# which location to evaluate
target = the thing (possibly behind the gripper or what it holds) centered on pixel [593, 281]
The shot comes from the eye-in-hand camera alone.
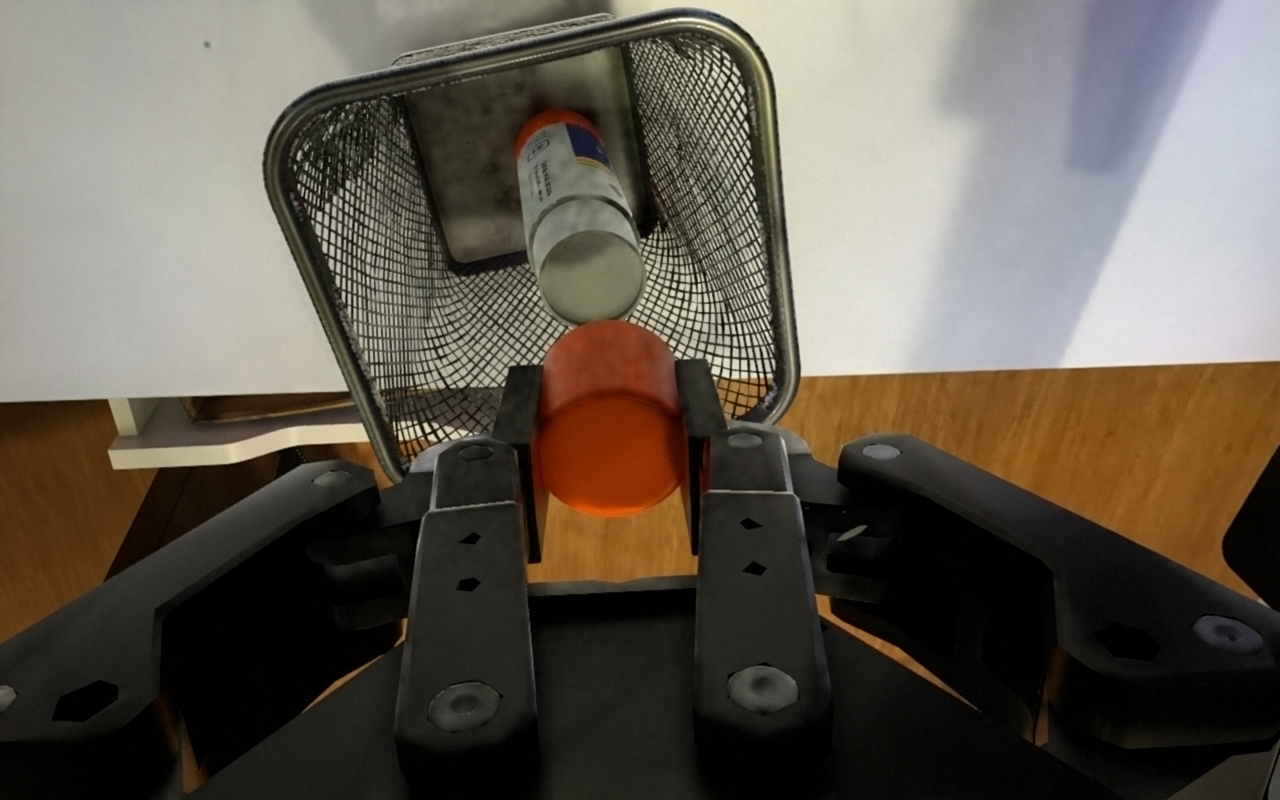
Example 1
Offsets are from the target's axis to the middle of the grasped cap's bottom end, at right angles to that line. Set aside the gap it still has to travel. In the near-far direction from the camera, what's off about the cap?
It's too far from the camera.

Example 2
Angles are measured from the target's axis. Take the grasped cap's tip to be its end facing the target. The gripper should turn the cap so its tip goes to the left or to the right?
So the tip goes to the left.
